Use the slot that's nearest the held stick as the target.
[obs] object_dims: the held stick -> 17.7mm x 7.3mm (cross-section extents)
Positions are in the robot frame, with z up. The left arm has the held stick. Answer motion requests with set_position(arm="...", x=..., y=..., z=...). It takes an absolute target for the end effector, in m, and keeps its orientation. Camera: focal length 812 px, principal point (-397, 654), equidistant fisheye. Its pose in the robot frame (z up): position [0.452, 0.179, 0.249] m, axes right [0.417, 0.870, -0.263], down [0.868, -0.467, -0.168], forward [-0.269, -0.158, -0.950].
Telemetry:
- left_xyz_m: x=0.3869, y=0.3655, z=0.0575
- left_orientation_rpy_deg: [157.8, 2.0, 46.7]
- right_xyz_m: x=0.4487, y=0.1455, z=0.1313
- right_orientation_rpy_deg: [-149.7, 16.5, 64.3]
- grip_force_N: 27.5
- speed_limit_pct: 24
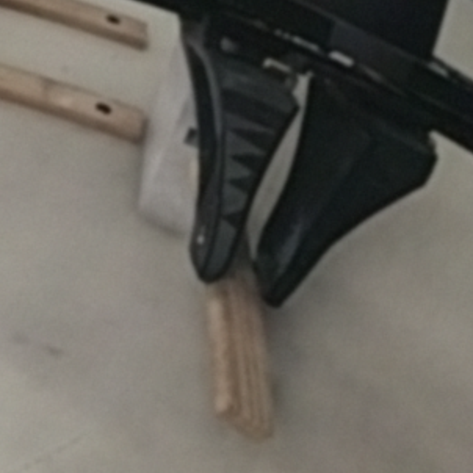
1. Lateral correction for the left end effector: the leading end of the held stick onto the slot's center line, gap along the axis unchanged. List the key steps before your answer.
Now at x=0.3869, y=0.3655, z=0.0575
Move by x=-0.0003, y=-0.0003, z=0.0001
x: 0.3869 - 0.0003 = 0.3866
y: 0.3655 - 0.0003 = 0.3652
z: 0.0575 + 0.0001 = 0.0576
So: set_position(arm="left", x=0.3866, y=0.3652, z=0.0576)
